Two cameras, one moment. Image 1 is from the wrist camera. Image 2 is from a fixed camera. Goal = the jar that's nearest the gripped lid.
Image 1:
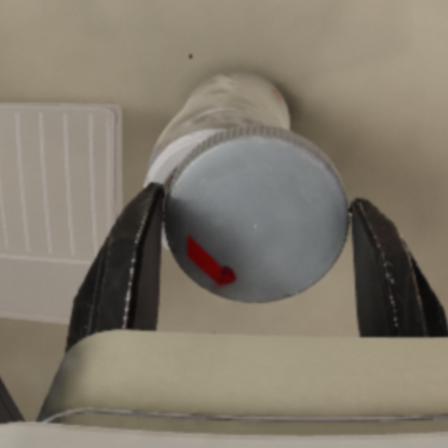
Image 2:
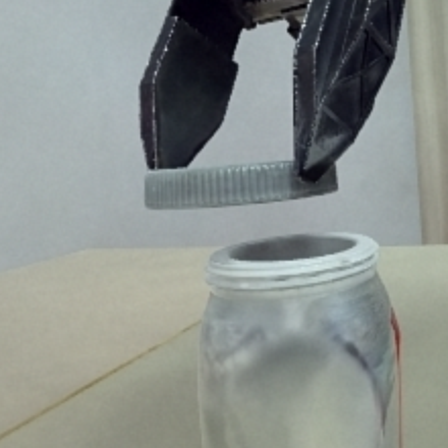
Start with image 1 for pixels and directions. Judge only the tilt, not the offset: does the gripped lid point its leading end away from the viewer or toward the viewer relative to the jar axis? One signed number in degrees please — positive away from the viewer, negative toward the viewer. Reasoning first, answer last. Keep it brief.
If it were straight, the gripped lid would be seen about 22° from end-on
It's seen about 23° from end-on
Its tail end leans 23 - 22 = 1° away from the viewer, so its leading end points toward the viewer
Answer: -1
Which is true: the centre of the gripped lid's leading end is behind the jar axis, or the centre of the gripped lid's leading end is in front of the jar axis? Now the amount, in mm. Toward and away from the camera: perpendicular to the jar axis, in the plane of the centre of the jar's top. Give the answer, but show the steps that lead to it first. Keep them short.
Image 1: leading end at (256, 212), jar at (215, 206)
Image 2: leading end at (245, 198), jar at (294, 246)
Let g be the gap along the axis, d the offset away from image 1's camera, and s the offset to the right in image 1
s ≈ 12.2 mm
In image 1 it looks -1.0 mm out along the axis: 0.38 g + 0.92 d - 0.09 s = -1.0
In image 2 it looks 14.0 mm out along the axis: 0.98 g + 0.12 d + 0.13 s = 14.0
Solving: g = 13.3 mm, d = -5.4 mm
Answer: In front, 5.4 mm
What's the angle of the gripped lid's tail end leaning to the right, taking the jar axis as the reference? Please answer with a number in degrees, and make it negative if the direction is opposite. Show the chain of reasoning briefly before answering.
Leading end at (256, 212)
10 mm back along its center line: (256, 227)
If it were straight, that would be at (255, 226)
The difference has a component of 0.8 px to the right
At about 3.79 px/mm, that's 0.8 / 3.79 = 0.2 mm
Its tail end leans asin(0.2 / 10) = 1° that way, so its leading end points to the left
Answer: 1
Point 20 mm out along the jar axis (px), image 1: (208, 233)
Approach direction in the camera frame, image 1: [-0.05, -0.43, 0.90]
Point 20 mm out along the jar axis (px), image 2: (290, 171)
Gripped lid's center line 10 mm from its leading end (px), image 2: (243, 162)
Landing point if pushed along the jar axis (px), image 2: (248, 247)
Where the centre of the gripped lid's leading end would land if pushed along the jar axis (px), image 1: (257, 195)
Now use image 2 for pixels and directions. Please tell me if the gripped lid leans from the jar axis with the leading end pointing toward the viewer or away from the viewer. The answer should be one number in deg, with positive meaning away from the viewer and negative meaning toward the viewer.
-1
